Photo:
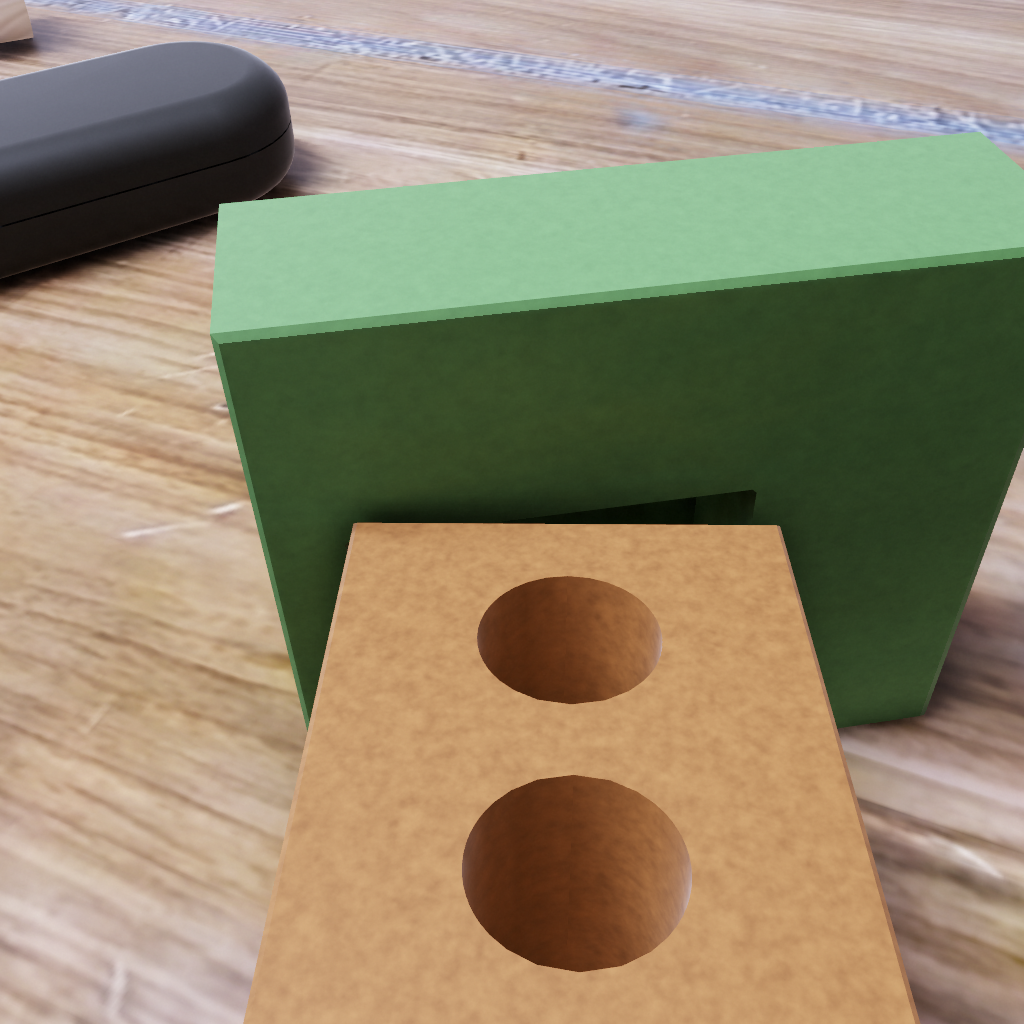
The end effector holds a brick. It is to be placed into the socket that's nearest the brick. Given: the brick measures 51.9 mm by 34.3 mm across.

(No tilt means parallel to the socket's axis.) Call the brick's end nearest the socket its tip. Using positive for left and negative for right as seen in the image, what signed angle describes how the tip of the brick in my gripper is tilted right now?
-9.0°
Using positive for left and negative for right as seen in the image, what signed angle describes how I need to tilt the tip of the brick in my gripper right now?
9.0°
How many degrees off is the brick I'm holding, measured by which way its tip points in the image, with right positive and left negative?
9.0°
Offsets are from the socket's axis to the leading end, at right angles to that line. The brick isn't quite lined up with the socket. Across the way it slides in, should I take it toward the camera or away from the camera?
away
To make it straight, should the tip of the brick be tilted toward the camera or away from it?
The tip should be tilted 7.3° toward the camera.
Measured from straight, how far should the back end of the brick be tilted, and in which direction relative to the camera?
7.3°, away from the camera
